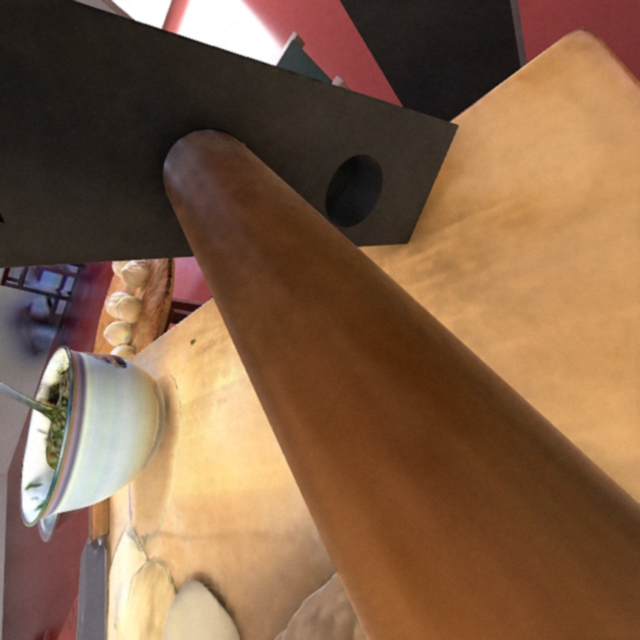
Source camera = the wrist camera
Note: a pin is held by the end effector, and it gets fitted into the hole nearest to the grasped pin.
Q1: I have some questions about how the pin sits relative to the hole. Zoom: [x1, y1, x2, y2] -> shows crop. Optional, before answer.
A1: [120, 60, 470, 410]
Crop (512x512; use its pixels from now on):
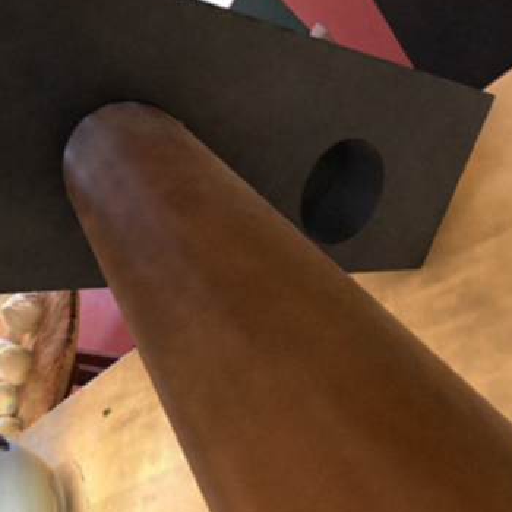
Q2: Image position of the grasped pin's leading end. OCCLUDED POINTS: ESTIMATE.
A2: (136, 176)
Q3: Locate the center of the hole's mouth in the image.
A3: (139, 180)
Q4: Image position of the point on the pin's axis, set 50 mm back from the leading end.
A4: (234, 311)
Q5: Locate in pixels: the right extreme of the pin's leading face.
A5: (199, 165)
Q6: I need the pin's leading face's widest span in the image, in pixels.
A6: 143 px
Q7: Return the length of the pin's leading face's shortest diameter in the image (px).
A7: 133 px
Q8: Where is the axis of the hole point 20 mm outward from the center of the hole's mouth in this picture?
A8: (173, 215)
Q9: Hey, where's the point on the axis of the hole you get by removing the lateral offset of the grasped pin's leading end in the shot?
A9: (144, 185)
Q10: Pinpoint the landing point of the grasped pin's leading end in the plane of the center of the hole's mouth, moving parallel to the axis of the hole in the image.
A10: (131, 171)
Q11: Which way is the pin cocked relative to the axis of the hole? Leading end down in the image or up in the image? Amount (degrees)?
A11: Up, 3°
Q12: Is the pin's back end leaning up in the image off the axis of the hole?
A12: No
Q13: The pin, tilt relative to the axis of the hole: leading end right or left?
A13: Right
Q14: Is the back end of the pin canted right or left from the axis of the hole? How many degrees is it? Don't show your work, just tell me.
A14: Left, 3°
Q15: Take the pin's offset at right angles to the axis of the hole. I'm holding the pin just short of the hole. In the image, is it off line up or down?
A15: up
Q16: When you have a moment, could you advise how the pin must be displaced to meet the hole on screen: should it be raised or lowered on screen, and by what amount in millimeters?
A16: Lowered, 2.1 mm
